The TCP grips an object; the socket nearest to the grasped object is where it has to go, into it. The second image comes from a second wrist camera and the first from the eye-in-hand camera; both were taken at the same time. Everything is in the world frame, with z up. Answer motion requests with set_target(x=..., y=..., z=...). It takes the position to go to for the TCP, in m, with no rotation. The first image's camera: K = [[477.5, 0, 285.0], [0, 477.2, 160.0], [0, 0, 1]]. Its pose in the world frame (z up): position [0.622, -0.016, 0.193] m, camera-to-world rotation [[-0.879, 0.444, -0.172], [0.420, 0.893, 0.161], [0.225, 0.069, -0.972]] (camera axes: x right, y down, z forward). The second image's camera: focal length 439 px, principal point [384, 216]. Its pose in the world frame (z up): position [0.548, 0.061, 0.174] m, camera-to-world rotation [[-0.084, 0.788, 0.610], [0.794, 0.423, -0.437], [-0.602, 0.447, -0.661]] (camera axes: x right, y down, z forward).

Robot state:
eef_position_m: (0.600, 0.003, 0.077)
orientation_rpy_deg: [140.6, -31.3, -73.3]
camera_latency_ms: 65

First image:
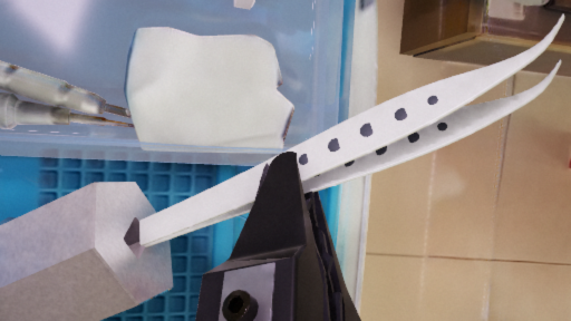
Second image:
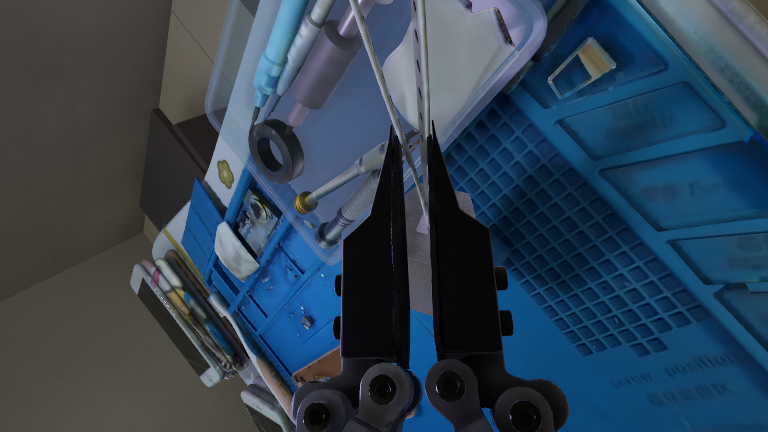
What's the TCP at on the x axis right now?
0.600

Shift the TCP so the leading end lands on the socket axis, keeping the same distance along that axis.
set_target(x=0.600, y=0.003, z=0.077)

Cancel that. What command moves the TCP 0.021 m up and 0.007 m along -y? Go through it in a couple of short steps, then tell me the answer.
Now at (0.600, 0.003, 0.077)
Move by (0.000, -0.007, 0.021)
x: 0.600 + 0.000 = 0.600
y: 0.003 - 0.007 = -0.004
z: 0.077 + 0.021 = 0.098
=> set_target(x=0.600, y=-0.004, z=0.098)
